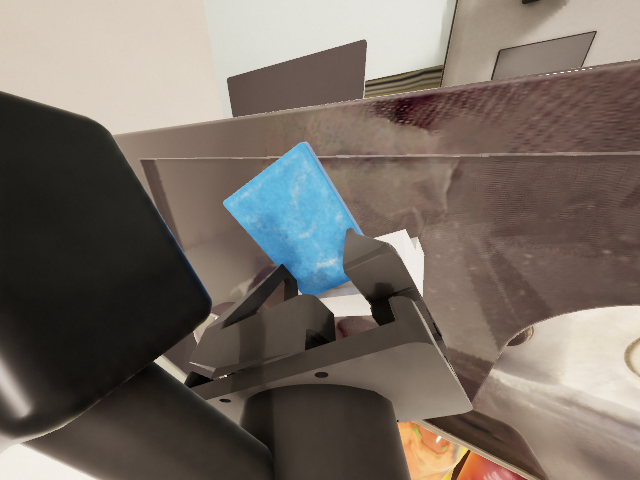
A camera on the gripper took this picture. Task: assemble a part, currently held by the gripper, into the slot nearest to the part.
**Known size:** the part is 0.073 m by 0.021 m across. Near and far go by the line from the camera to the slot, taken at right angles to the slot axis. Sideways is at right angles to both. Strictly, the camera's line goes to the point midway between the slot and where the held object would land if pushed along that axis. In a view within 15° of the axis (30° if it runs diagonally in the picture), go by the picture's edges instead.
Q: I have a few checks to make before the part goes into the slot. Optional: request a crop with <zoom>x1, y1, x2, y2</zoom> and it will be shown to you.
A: <zoom>220, 110, 460, 350</zoom>
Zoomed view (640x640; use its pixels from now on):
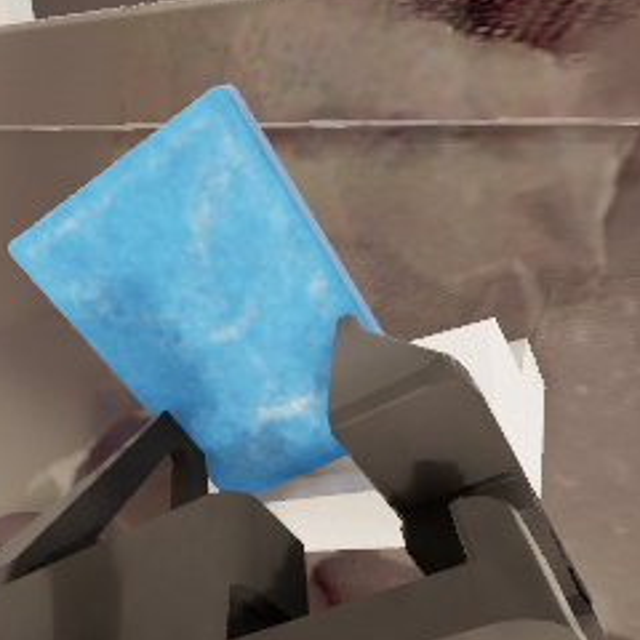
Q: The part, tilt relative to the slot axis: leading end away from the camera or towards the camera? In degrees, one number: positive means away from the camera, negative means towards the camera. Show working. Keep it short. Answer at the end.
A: If it were straight, the part would be seen about 52° from end-on
It's seen about 56° from end-on
Its tail end leans 56 - 52 = 4° away from the camera, so its leading end points towards the camera
So: -4
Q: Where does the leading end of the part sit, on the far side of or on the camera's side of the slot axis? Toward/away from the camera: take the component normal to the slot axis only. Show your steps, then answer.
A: Leading end at (322, 448), slot at (320, 446)
Gap along the axis ≈ 0.8 mm
Pushed straight in, it lands at (323, 449)
Its miss has a component of 4.3 px towards the camera
Scale that way ≈ 1.85 px/mm
Offset = 4.3 / 1.85 = 2.3 mm
So: camera's side
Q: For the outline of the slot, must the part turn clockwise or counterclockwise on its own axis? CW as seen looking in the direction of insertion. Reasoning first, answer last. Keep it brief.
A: Across its leading end, its midline runs from (235, 486) to (421, 404)
Matched to the slot, that would run from (243, 464) to (423, 428)
So it's rolled about 18° counterclockwise
So: clockwise
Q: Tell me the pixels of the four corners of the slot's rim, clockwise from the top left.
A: (246, 436), (431, 396), (426, 461), (224, 489)
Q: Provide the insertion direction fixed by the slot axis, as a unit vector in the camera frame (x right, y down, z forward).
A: [0.55, 0.72, 0.43]
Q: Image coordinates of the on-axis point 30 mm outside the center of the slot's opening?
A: (272, 387)
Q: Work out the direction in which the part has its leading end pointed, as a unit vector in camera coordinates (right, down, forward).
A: [0.54, 0.76, 0.36]
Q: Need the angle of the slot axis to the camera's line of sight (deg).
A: 52
